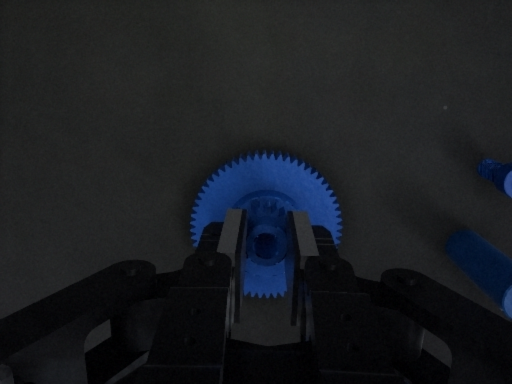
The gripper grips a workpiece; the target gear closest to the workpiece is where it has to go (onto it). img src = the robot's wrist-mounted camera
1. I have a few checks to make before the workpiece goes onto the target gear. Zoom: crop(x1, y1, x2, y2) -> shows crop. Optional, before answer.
crop(140, 140, 340, 340)
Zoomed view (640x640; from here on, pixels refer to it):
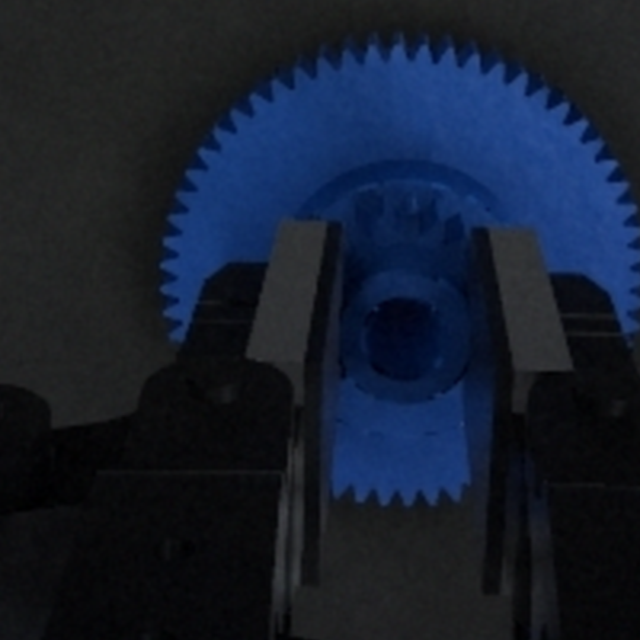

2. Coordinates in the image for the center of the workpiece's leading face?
(401, 281)

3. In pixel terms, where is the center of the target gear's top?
(404, 312)

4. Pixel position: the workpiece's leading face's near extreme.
(399, 191)

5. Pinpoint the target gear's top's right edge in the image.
(542, 309)

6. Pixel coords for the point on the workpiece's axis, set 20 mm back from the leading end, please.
(404, 338)

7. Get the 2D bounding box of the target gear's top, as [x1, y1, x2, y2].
[268, 181, 539, 439]

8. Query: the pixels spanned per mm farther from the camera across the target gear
7.9

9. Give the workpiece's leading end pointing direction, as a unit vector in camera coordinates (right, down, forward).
[0.00, -0.23, 0.97]

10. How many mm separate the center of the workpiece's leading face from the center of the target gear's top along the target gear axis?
1 mm

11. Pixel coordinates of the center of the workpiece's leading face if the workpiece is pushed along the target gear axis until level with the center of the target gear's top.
(401, 277)

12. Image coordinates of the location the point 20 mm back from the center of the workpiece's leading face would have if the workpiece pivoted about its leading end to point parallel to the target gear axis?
(403, 343)

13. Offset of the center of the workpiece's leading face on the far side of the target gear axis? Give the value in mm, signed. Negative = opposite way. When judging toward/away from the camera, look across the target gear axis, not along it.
-4

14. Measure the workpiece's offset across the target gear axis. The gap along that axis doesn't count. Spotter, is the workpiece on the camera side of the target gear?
Yes

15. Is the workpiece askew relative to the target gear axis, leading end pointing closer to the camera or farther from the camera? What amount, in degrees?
farther, 1 deg
